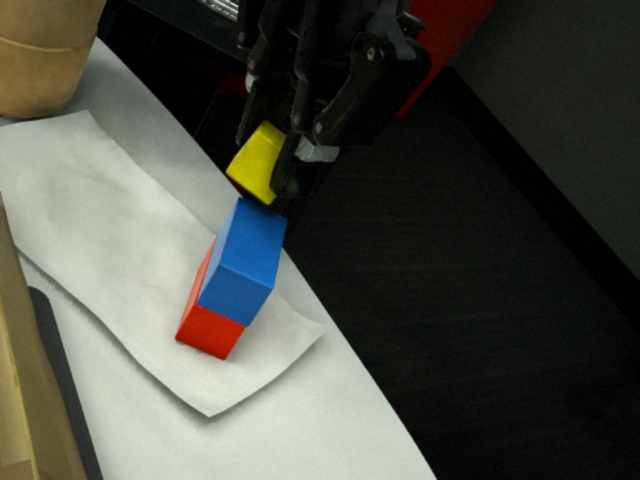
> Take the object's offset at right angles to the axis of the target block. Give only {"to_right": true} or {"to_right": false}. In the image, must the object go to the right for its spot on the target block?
{"to_right": true}
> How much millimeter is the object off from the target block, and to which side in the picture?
16.9 mm to the left
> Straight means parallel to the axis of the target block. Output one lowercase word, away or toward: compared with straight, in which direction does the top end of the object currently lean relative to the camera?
away
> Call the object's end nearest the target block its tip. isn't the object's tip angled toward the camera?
yes
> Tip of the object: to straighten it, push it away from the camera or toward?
Away
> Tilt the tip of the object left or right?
Right
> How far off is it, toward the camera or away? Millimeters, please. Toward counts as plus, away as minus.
-30.4 mm
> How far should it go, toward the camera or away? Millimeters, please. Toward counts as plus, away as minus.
+30.4 mm
